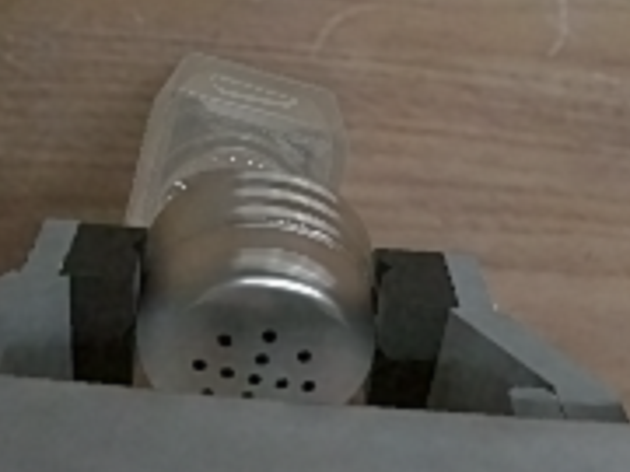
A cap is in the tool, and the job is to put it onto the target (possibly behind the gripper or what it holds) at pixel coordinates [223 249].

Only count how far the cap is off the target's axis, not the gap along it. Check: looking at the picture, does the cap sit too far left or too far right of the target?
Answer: Too far right
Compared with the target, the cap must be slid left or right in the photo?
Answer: Left
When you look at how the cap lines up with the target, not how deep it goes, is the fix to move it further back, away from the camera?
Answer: Yes
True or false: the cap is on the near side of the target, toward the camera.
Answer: True
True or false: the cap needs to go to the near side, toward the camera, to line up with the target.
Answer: False
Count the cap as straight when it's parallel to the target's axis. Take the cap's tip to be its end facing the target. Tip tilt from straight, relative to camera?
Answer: 22° toward the camera.
